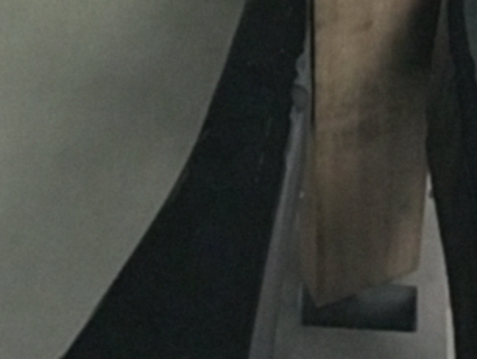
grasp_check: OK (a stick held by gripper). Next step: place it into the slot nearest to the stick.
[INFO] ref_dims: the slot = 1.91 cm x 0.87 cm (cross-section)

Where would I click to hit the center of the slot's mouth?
(357, 305)

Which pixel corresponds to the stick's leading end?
(359, 271)

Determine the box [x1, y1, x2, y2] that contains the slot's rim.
[295, 278, 417, 332]

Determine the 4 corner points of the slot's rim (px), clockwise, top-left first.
(301, 278), (417, 285), (417, 332), (295, 325)

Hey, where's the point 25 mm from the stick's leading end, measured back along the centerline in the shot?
(363, 165)

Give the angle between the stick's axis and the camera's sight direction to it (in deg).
35

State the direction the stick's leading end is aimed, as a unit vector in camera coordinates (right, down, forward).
[-0.04, 0.80, 0.60]

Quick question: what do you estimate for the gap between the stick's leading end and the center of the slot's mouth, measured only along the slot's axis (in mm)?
6.4

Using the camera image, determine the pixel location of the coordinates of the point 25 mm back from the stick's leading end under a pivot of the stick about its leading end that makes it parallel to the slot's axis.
(365, 162)

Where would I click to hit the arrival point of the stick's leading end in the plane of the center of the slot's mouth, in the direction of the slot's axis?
(358, 296)

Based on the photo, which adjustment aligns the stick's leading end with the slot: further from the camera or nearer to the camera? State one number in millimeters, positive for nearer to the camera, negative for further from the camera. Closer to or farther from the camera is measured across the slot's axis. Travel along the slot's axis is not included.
+1.6

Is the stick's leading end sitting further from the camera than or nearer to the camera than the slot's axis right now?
further

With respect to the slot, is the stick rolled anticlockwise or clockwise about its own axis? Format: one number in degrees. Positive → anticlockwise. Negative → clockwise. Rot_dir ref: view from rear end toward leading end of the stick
+27

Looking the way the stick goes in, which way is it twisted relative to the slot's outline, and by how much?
Counterclockwise, 27°

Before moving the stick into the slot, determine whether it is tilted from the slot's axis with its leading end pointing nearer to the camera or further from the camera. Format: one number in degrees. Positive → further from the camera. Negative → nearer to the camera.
+1

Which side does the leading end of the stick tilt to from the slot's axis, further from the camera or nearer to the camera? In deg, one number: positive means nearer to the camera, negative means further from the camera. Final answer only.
-1

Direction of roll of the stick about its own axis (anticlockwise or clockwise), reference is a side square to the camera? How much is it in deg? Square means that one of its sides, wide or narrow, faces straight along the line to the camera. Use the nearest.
26° anticlockwise

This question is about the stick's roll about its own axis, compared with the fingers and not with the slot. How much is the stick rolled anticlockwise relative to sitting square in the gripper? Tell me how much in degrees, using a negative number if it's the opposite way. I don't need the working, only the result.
+25
